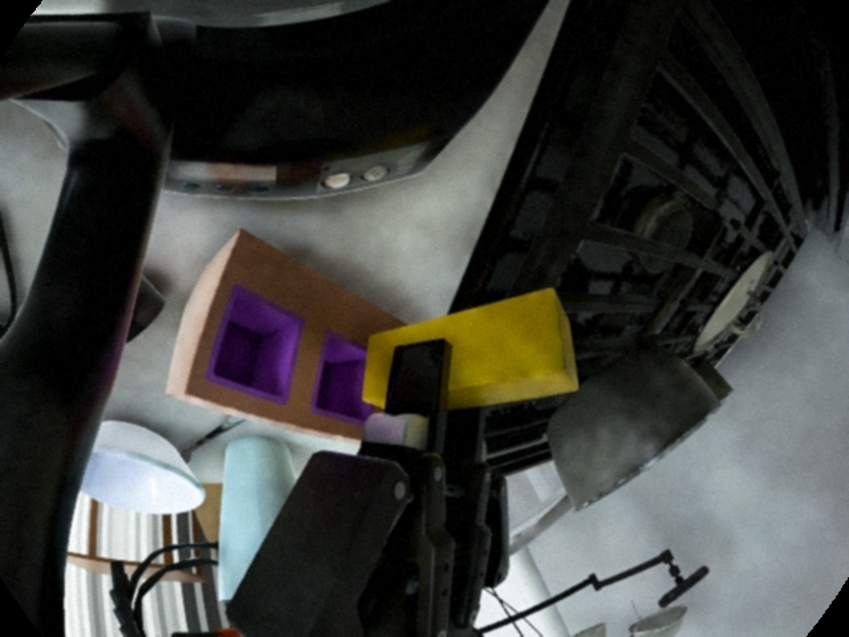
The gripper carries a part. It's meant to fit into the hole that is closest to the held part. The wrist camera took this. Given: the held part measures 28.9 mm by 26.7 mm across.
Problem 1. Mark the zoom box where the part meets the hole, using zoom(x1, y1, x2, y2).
zoom(210, 200, 600, 590)
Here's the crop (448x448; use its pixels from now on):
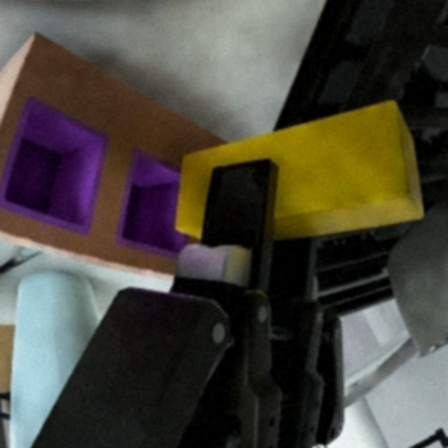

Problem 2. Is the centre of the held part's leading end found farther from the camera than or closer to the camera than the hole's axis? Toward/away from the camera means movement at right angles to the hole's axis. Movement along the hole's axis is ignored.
Farther

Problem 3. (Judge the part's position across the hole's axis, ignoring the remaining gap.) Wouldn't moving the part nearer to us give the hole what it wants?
Yes

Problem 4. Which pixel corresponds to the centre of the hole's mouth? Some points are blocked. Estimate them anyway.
(159, 206)

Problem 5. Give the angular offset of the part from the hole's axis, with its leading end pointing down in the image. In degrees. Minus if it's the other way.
2

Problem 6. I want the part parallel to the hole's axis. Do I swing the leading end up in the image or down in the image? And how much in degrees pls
2° up

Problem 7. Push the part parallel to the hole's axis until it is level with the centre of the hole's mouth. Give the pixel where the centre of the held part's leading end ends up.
(187, 203)

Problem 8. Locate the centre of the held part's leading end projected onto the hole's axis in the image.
(172, 204)

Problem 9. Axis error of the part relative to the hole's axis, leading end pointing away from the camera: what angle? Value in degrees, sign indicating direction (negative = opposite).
-7

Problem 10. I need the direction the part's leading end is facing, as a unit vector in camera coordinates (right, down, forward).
[-0.84, 0.23, 0.49]

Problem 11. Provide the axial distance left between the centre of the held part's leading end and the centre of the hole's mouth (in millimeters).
7.5

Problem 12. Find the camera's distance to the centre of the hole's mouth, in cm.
14.7 cm

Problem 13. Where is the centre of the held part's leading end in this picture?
(201, 202)

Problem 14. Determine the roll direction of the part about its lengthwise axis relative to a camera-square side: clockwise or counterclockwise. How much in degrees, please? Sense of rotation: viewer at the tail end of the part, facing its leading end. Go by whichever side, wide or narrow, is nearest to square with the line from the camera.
23° clockwise
